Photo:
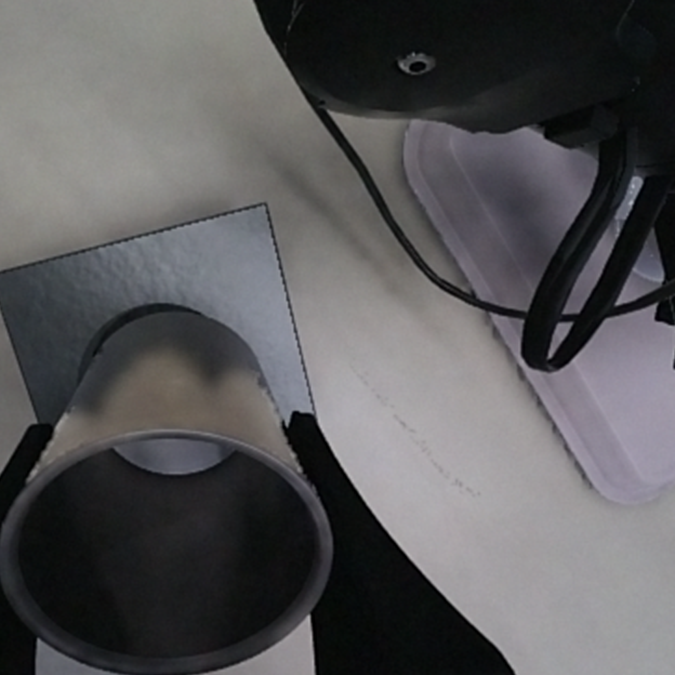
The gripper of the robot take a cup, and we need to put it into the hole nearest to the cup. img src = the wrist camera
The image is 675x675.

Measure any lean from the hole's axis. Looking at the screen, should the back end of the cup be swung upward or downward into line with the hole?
upward

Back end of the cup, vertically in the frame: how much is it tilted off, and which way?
15°, down

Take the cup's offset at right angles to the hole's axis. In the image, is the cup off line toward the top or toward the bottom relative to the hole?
Toward the bottom

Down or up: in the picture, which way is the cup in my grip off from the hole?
down

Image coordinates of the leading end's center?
(176, 398)

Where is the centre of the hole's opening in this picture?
(162, 387)

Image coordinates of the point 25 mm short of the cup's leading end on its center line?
(175, 432)

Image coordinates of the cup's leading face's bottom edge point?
(178, 471)

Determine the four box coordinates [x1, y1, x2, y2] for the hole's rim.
[77, 302, 245, 467]

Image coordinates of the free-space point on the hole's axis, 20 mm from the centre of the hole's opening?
(159, 397)

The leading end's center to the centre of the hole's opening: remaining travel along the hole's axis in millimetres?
Unclear when looking along the axis: roughly 6 to 25 mm. A look from the side would settle it.

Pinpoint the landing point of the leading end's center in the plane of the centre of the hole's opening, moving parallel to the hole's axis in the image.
(177, 390)
